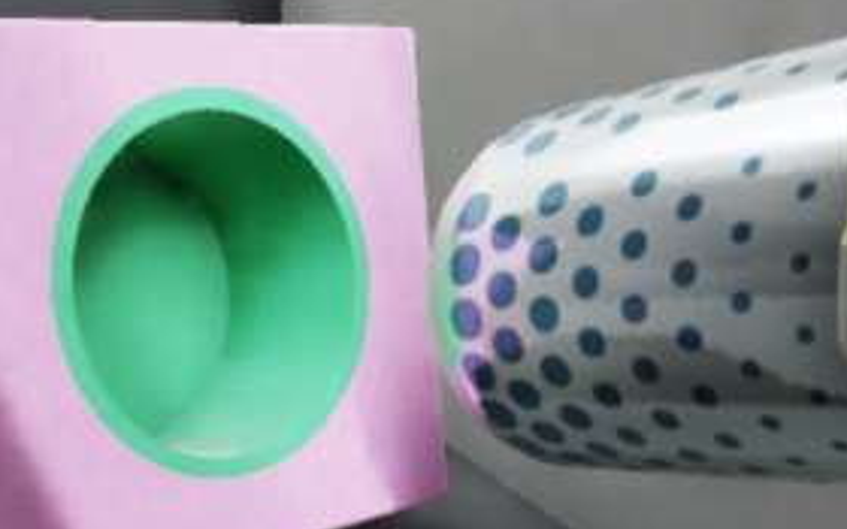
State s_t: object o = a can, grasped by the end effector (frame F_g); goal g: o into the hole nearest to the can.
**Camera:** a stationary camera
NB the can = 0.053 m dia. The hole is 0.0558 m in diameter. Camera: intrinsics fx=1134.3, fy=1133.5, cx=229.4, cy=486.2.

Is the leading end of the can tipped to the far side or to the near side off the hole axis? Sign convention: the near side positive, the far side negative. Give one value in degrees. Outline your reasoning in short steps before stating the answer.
If it were straight, the can would be seen about 50° from end-on
It's seen about 50° from end-on
Its back end leans 50 - 50 = 0°
Answer: 0
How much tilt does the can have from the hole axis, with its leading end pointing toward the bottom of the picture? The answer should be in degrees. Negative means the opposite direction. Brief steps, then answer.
Leading end at (528, 294)
30 mm back along its center line: (703, 280)
If it were straight, that would be at (702, 285)
The difference has a component of 5.5 px toward the top of the picture
At about 7.49 px/mm, that's 5.5 / 7.49 = 0.7 mm
Its back end leans asin(0.7 / 30) = 1° that way, so its leading end points toward the bottom of the picture
Answer: 1
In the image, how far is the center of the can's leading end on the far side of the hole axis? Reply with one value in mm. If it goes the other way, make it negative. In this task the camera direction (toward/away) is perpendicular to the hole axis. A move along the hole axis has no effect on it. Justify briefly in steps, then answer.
Leading end at (528, 294), hole at (225, 287)
Gap along the axis ≈ 33.1 mm
Pushed straight in, it lands at (383, 301)
Its miss has a component of 156.4 px to the far side
Scale that way ≈ 4.54 px/mm
Offset = 156.4 / 4.54 = 34.4 mm
Answer: 34.4
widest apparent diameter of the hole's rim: 348 px
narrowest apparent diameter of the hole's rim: 282 px
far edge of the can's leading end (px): (619, 288)
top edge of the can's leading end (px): (522, 142)
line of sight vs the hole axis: 35°
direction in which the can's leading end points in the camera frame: [-0.58, -0.07, 0.81]
